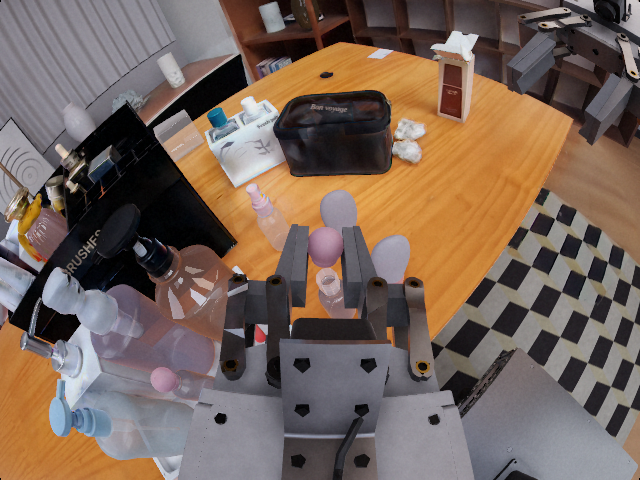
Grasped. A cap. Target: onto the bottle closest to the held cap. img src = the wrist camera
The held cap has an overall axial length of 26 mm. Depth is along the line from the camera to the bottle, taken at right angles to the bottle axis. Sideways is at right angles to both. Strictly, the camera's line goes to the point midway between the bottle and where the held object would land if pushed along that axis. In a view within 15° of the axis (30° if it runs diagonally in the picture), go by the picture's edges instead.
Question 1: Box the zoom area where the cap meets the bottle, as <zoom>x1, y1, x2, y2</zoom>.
<zoom>280, 220, 380, 320</zoom>
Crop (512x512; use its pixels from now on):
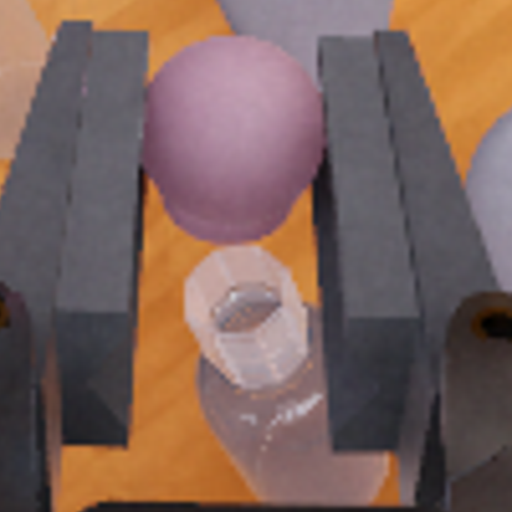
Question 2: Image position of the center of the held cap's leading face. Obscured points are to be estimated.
(227, 190)
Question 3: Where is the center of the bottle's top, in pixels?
(235, 291)
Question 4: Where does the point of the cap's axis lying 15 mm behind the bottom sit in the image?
(232, 120)
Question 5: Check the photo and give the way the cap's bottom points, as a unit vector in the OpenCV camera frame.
[-0.03, 0.66, 0.75]
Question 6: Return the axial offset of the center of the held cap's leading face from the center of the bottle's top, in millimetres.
36.6
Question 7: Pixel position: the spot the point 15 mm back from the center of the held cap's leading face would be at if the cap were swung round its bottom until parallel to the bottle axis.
(204, 135)
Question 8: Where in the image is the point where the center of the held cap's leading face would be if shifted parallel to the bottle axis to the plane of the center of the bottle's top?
(275, 298)
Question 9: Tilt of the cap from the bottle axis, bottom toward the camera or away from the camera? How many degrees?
3° toward
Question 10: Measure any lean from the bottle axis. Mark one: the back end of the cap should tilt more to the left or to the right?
left
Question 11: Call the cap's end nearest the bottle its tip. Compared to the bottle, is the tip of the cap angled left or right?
Left.
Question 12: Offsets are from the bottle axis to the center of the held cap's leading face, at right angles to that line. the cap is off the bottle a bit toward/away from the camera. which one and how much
toward, 4.3 mm
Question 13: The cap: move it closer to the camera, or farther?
Farther
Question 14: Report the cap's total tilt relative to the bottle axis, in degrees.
17
